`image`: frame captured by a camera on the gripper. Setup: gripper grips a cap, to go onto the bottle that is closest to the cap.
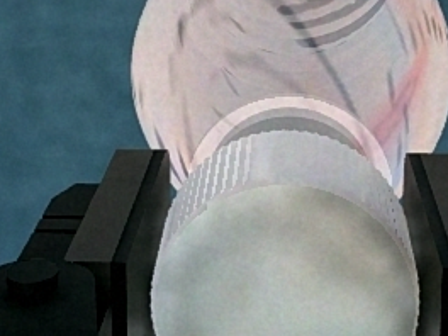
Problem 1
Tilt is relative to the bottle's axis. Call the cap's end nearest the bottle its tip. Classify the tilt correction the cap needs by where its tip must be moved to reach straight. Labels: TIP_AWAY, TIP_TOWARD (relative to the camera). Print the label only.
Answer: TIP_TOWARD
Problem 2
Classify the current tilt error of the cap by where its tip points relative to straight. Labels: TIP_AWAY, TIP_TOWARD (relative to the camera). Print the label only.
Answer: TIP_AWAY
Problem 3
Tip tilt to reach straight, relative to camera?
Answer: 5° toward the camera.
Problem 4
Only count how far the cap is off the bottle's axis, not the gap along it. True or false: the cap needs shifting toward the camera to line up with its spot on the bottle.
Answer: False
